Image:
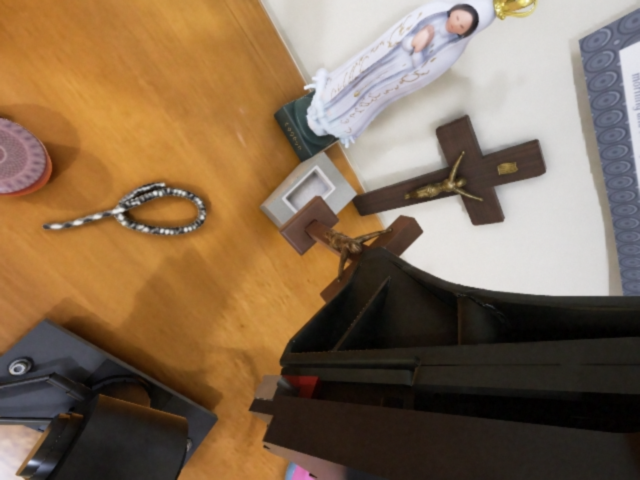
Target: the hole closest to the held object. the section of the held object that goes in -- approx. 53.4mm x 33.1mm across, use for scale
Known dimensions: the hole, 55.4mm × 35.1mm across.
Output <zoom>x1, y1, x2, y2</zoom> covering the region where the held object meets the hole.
<zoom>210, 170, 380, 340</zoom>
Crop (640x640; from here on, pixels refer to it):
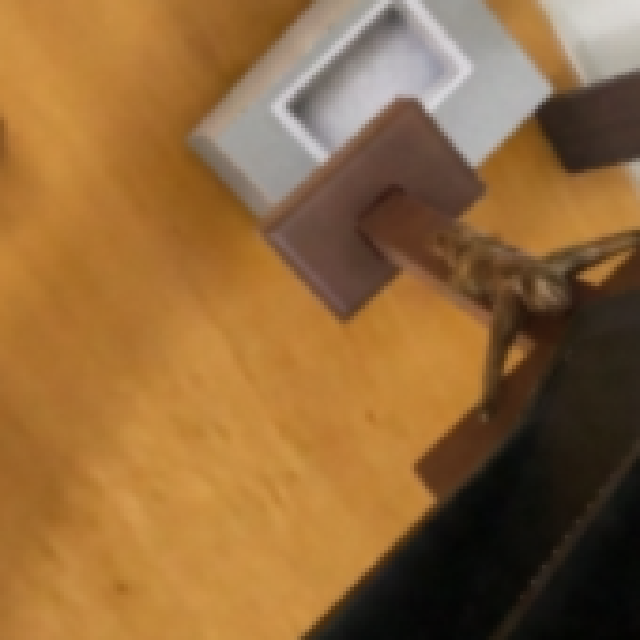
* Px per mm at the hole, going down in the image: 2.9
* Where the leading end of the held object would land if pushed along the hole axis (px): (304, 172)
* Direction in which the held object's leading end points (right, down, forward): [-0.31, -0.18, 0.93]

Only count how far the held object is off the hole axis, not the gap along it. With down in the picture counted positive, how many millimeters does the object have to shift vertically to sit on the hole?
-28.5 mm

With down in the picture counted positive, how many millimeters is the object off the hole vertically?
28.5 mm
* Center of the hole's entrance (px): (374, 87)

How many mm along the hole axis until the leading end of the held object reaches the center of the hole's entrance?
Unclear from this far: probably 69 to 106 mm. A closer look would help.
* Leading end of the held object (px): (365, 205)
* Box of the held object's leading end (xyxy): [251, 93, 473, 315]

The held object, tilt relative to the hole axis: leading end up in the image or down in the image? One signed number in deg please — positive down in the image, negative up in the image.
0.9

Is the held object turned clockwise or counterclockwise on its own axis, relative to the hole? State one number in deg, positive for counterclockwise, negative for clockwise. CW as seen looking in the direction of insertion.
-2.3

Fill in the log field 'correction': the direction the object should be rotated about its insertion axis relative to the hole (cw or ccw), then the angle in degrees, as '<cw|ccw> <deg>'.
ccw 2.3

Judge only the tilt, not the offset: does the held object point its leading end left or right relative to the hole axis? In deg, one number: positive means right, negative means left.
-0.2
